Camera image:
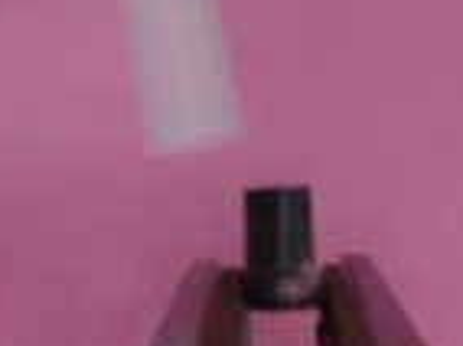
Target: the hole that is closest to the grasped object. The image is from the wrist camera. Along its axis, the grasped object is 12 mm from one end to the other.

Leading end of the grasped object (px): (276, 189)
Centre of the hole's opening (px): (195, 143)
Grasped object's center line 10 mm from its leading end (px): (281, 288)
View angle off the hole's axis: 82°
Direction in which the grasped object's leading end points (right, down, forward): [-0.05, -0.99, -0.15]
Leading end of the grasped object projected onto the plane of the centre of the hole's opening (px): (265, 132)
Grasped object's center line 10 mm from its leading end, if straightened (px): (296, 286)

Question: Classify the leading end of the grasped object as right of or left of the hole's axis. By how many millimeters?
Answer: Right, 6.9 mm

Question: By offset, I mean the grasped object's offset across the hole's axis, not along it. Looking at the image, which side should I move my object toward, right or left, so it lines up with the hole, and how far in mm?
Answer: Left, 6.9 mm
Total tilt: 9°
